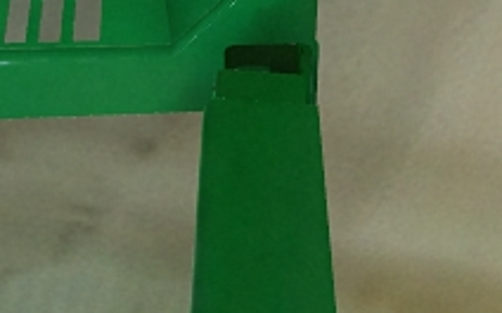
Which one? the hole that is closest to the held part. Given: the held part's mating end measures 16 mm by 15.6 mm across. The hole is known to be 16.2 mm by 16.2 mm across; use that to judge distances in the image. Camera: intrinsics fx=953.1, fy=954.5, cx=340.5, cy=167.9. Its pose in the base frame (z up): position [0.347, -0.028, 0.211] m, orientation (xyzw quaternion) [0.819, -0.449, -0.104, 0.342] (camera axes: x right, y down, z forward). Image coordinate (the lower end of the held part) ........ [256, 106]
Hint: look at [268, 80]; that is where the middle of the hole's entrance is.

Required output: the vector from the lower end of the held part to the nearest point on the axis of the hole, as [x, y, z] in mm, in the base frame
[0.9, -2.7, 0.0]
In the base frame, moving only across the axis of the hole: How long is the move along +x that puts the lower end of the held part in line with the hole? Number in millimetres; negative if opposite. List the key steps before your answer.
Move right ≈ 2.7 mm, along [0.62, -0.79, 0.00]
Move to the far side ≈ 1.0 mm, along [-0.79, -0.62, 0.00]
x: 2.7 × 0.62 + 1.0 × -0.79 = 0.9 mm
So: 0.9
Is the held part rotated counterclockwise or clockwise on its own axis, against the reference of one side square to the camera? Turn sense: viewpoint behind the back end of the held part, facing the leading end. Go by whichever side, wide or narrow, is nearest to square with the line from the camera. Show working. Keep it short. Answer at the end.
Across its leading end, its midline runs from [213, 103] to [299, 109]
Square to the camera, that would run from [213, 106] to [299, 106]
So it's rolled about 5° clockwise
So: Clockwise
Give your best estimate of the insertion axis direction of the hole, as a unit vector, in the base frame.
[0.00, 0.00, -1.00]
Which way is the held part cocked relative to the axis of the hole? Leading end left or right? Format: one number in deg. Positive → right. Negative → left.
4
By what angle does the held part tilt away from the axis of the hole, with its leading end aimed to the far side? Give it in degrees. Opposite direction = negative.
1
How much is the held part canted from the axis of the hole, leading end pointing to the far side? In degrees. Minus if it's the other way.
1
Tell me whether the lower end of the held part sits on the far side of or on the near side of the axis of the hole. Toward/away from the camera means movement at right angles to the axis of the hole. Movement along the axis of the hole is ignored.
Near side
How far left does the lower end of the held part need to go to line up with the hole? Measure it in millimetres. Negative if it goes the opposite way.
-2.7
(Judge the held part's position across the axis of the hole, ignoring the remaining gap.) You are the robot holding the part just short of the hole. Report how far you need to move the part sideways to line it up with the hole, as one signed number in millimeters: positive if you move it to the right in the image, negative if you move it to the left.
+2.7 mm
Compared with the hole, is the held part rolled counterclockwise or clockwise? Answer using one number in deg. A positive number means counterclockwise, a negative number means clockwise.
-5
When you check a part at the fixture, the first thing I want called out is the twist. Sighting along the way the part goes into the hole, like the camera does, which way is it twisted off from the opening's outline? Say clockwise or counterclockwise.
clockwise
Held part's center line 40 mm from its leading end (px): [257, 266]
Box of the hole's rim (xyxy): [224, 43, 312, 116]
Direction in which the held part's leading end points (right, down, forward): [-0.07, -0.64, 0.76]
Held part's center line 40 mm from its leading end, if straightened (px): [275, 268]
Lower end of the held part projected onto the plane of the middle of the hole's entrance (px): [253, 78]
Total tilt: 4°
